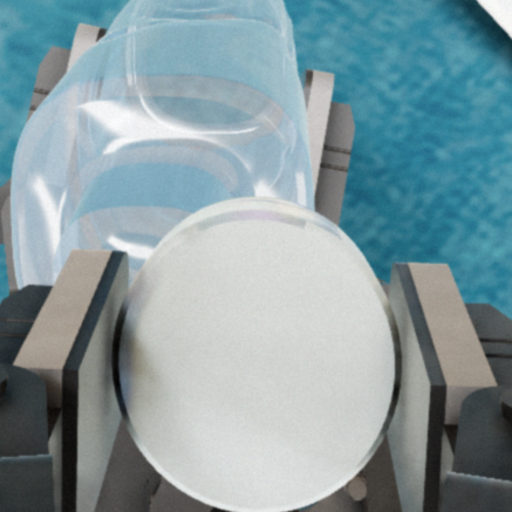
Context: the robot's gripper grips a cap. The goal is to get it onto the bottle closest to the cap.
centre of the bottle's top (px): (143, 297)
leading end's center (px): (257, 330)
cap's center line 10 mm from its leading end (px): (257, 348)
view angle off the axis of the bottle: 23°
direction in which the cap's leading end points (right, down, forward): [0.00, 0.06, 1.00]
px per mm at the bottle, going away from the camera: 6.8
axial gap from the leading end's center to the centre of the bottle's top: 11.1 mm
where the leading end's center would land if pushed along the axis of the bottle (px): (259, 296)
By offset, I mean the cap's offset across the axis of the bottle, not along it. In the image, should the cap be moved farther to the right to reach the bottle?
No
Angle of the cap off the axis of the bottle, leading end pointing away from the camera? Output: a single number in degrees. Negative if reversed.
12
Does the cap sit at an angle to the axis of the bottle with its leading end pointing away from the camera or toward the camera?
away
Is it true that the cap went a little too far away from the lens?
No
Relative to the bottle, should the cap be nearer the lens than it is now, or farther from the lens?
Farther
